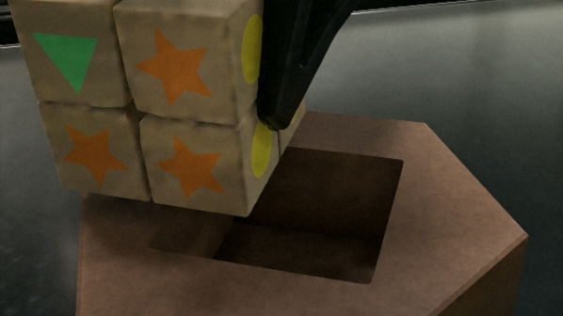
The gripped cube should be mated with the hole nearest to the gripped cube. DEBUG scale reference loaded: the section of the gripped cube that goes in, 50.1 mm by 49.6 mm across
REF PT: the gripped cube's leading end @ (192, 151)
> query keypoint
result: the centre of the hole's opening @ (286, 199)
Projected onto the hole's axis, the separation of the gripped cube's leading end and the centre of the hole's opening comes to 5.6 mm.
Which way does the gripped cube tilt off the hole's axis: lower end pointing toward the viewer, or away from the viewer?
away
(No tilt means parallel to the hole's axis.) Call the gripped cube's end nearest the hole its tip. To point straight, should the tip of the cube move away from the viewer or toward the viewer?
toward
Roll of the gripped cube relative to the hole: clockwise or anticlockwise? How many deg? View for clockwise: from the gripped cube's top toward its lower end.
clockwise, 1 degree
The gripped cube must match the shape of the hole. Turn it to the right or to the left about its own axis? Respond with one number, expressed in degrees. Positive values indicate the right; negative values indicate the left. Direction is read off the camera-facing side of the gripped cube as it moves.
1
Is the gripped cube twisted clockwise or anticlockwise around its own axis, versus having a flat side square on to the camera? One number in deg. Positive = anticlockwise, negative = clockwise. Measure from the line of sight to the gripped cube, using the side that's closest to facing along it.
-28
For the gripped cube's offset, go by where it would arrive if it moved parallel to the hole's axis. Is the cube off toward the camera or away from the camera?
away from the camera
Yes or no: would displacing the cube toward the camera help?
Yes
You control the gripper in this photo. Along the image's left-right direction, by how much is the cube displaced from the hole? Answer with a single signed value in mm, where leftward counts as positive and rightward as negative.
+23 mm
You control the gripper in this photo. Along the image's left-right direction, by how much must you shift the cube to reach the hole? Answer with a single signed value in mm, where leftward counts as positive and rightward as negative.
-23 mm
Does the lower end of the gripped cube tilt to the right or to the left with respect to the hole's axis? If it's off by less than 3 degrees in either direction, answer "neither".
neither
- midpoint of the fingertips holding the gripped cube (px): (168, 113)
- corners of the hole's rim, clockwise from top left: (227, 138), (404, 159), (370, 285), (144, 248)
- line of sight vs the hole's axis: 56 degrees
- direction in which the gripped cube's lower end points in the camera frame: [0.03, 0.83, 0.56]
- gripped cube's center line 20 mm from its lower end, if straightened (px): (184, 83)
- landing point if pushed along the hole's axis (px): (195, 169)
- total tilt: 2 degrees
